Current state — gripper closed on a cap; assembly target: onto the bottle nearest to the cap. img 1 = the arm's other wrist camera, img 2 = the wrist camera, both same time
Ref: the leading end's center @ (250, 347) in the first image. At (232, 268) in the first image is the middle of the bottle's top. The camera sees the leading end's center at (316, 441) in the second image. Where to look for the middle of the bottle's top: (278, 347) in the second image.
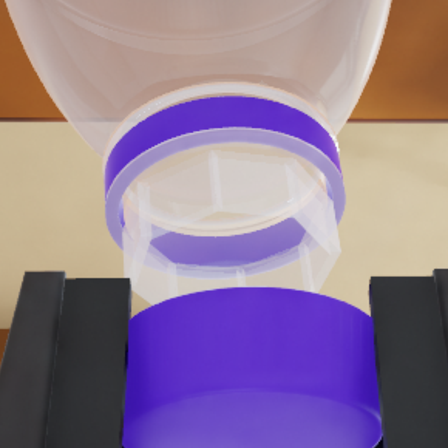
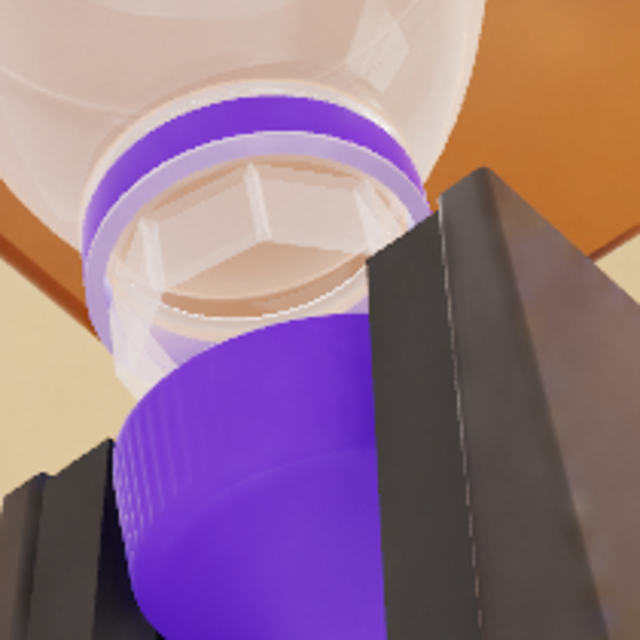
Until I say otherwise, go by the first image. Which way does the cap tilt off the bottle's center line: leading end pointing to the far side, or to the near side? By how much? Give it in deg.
near side, 5°
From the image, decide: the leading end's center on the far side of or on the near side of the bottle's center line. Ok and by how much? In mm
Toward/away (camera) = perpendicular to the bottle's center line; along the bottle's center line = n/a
far side, 1.0 mm
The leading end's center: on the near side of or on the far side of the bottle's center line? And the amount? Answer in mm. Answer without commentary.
far side, 1.0 mm
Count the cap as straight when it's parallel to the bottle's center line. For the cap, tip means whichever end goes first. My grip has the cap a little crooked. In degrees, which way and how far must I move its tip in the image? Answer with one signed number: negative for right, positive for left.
5°
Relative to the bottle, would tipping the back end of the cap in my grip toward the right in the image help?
Yes
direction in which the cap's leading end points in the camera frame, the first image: [-0.03, -0.89, 0.46]
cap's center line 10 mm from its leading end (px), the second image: (336, 547)
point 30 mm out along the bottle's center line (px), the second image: (334, 635)
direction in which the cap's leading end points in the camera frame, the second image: [-0.18, -0.69, 0.70]
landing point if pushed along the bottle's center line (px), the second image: (296, 344)
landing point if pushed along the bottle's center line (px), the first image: (242, 271)
